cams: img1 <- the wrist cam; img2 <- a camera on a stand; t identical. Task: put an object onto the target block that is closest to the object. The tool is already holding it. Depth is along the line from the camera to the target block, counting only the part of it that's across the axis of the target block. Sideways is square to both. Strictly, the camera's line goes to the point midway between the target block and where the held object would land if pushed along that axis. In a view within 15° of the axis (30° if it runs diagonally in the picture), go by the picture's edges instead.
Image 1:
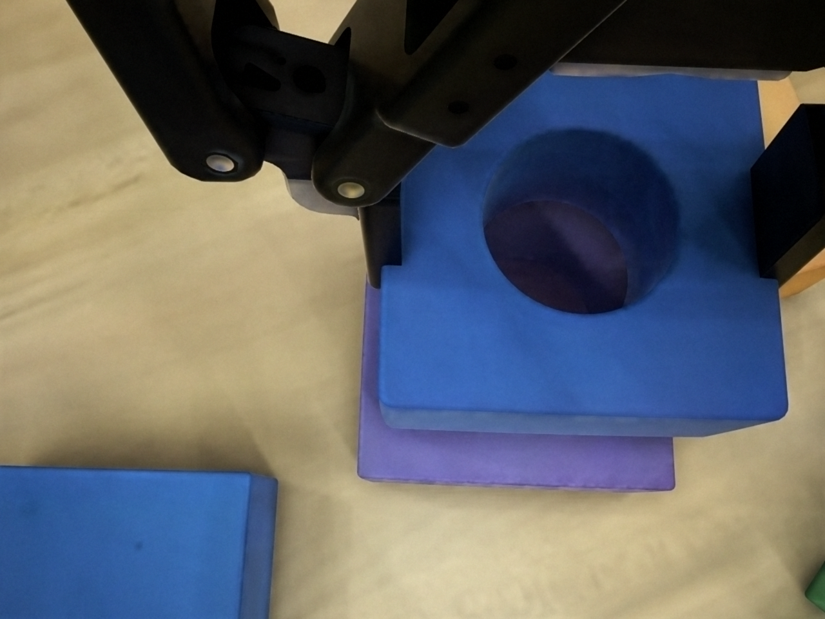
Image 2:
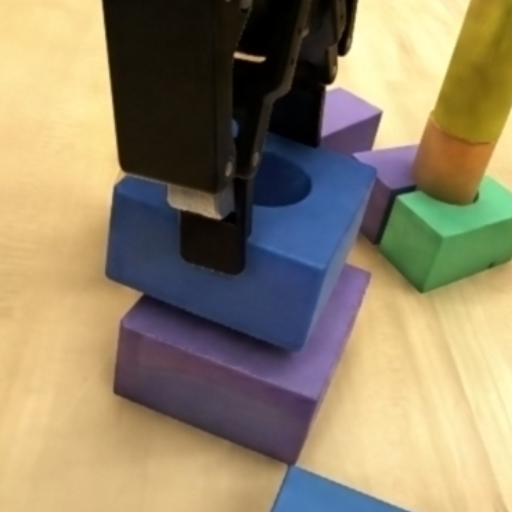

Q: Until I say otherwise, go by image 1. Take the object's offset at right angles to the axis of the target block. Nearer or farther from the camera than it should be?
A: farther
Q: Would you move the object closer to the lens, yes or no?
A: Yes
